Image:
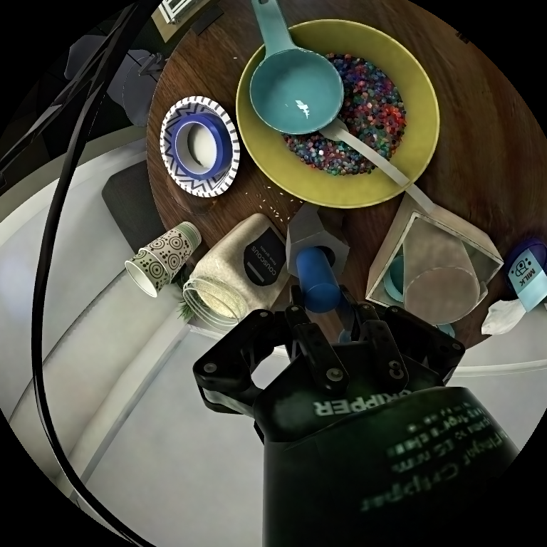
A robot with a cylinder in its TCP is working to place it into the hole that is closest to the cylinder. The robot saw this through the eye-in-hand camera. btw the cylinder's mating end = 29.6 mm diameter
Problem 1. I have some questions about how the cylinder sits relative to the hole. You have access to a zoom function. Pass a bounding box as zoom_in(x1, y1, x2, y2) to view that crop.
zoom_in(270, 230, 370, 330)
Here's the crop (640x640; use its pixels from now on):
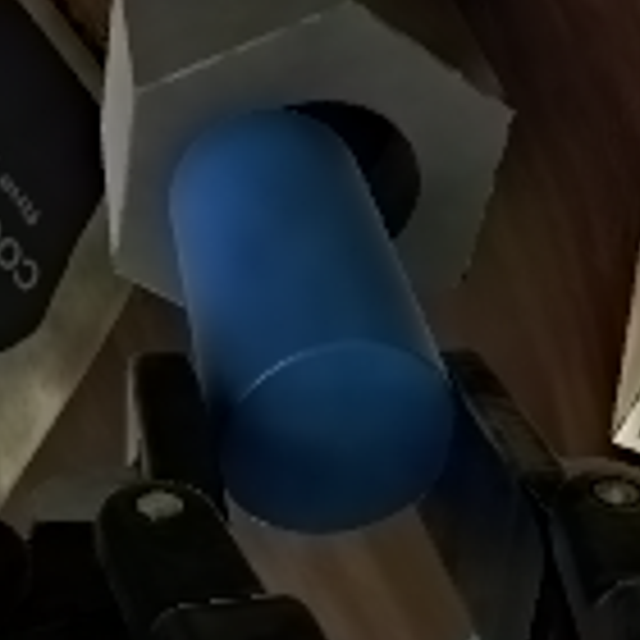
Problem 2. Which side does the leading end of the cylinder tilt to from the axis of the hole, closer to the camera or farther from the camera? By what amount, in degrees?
7° farther
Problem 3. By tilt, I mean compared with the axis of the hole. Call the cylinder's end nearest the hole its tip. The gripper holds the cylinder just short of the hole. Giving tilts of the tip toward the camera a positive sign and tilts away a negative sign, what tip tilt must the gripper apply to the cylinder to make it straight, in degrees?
+7°
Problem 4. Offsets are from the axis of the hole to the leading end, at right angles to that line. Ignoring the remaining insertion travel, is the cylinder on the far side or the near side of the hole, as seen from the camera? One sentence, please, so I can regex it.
It is on the near side.
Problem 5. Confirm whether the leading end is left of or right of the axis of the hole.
left
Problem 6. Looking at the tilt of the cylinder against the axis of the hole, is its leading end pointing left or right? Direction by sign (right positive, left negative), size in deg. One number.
-2
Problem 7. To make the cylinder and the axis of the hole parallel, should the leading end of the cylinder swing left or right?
right
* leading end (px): (265,194)
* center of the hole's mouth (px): (312,194)
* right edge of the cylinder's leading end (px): (357,167)
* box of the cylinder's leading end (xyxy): [169, 107, 358, 275]
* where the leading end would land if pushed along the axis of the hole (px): (263,187)
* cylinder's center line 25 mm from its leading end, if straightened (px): (291,301)
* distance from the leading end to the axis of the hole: 8 mm
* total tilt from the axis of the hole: 7°
